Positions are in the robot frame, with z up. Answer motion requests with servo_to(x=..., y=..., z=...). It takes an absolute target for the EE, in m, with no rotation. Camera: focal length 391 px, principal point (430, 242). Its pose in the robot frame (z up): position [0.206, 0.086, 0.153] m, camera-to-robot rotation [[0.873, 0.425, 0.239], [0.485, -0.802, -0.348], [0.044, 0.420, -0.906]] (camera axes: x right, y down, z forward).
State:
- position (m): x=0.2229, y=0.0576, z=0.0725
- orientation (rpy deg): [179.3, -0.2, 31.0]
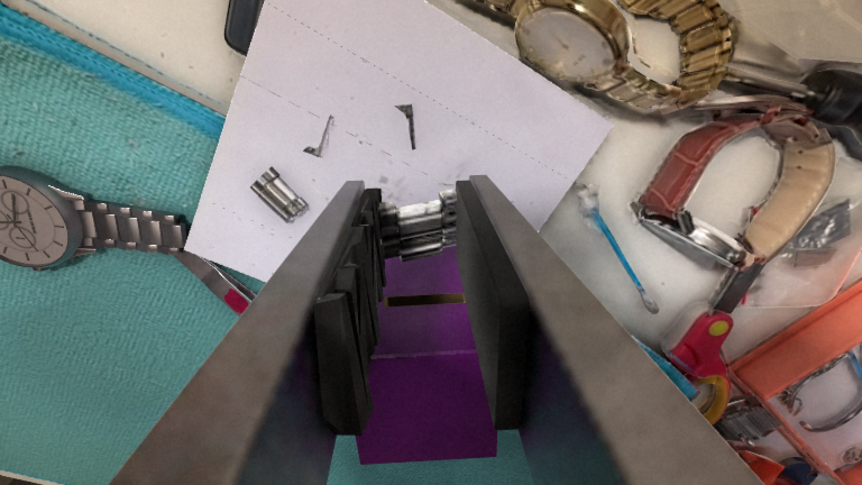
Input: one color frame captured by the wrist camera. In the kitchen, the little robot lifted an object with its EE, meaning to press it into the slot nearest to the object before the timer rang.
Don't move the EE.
servo_to(x=0.2229, y=0.0576, z=0.0725)
